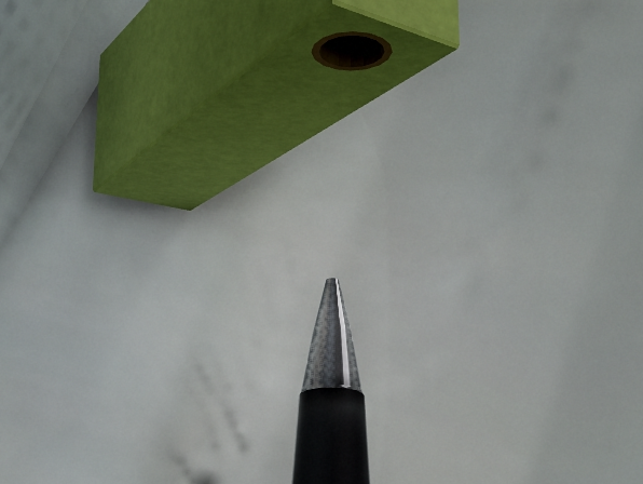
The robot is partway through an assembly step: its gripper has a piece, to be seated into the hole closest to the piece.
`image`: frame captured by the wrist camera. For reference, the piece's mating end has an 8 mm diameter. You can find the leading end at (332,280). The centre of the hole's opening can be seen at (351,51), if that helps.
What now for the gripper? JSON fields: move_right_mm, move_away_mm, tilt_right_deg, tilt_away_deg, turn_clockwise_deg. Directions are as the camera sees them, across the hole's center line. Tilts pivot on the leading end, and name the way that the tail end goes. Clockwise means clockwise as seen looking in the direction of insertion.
{"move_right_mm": 2.7, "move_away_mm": 2.7, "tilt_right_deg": 0, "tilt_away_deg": 7, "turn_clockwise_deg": 0}
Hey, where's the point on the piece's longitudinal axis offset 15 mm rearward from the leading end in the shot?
(331,396)
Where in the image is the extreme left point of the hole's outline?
(318,52)
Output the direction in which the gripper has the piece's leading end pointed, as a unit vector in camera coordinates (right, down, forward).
[0.01, -0.94, 0.34]
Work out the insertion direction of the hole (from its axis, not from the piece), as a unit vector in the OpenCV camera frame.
[0.00, -0.98, 0.22]
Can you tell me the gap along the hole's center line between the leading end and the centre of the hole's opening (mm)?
33 mm
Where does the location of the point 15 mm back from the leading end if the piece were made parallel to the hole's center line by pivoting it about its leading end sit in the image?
(332,399)
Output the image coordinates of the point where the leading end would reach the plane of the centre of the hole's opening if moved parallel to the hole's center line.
(331,42)
